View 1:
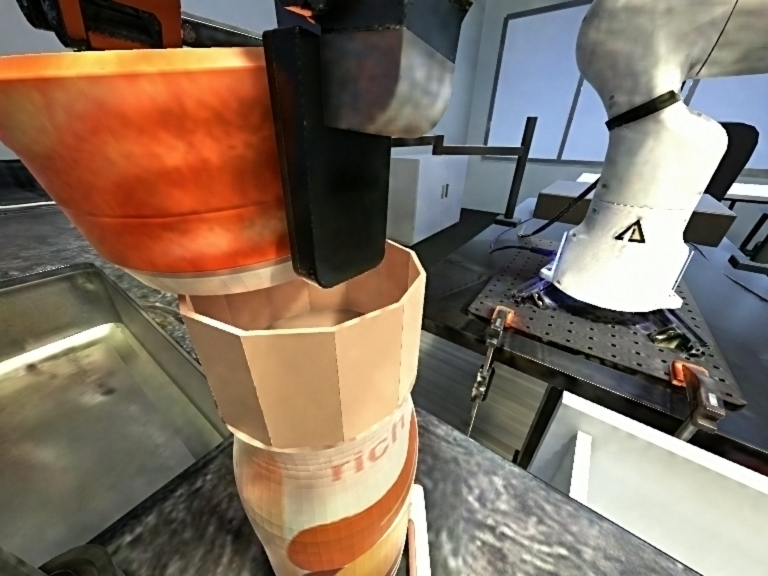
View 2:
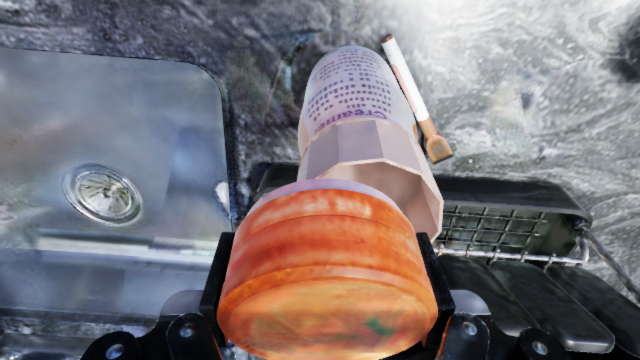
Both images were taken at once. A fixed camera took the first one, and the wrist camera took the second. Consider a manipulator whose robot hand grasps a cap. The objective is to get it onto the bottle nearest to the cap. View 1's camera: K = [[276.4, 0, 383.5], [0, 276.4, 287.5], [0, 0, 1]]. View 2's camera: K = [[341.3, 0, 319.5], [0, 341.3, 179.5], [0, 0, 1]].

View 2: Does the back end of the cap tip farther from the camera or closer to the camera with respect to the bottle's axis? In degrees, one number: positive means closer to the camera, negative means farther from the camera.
-10.3

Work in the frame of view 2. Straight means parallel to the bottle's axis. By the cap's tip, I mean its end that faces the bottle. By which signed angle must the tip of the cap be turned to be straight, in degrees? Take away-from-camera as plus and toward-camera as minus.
+10.3°

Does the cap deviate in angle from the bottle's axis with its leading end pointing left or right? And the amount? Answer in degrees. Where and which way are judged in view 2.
left, 2.2°

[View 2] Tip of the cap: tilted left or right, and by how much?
Left by 2.2°

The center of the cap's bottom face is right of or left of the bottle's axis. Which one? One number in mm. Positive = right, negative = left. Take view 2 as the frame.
-18.0
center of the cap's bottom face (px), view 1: (264, 224)
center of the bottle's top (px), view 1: (311, 264)
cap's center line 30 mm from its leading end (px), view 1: (224, 105)
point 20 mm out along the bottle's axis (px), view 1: (302, 191)
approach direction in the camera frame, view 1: [-0.01, 0.88, 0.48]
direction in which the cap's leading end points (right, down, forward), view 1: [0.04, 0.78, 0.62]
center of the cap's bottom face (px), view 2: (324, 236)
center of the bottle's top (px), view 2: (366, 222)
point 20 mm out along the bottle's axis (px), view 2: (370, 257)
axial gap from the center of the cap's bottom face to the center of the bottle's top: 8.6 mm
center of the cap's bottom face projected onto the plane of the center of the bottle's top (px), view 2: (324, 222)
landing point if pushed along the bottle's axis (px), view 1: (269, 251)
